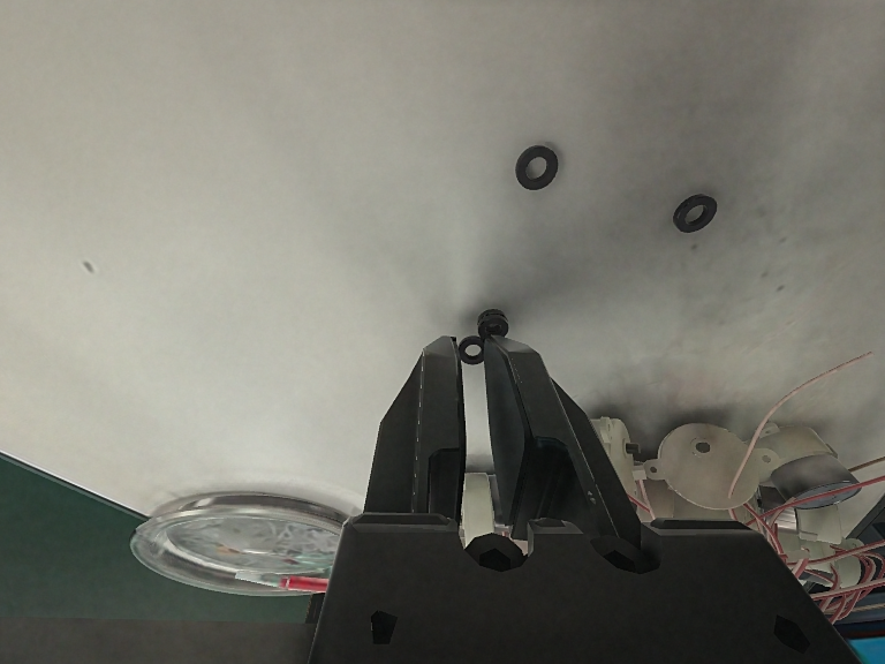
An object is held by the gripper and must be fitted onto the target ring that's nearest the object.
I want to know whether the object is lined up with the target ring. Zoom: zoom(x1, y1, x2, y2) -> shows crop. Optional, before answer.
zoom(400, 280, 520, 400)
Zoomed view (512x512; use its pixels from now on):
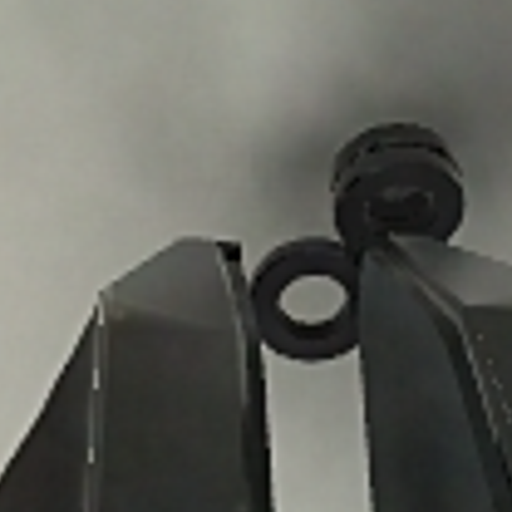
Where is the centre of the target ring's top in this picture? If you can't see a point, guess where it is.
(399, 214)
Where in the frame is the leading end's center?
(311, 293)
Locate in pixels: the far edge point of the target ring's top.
(406, 263)
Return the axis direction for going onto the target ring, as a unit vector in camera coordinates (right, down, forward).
[-0.02, -0.65, 0.76]
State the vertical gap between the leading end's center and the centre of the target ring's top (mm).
2.3 mm
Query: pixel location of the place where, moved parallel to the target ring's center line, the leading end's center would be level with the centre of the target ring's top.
(309, 271)
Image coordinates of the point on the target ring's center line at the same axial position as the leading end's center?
(404, 236)
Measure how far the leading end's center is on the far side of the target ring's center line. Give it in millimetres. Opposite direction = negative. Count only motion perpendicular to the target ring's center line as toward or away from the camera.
4.1
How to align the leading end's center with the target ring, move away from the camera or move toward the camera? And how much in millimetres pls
toward, 4.1 mm
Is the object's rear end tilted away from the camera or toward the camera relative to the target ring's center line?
toward
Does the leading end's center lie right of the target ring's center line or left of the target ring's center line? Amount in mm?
left, 7.1 mm
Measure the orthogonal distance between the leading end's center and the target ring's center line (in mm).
8.2 mm
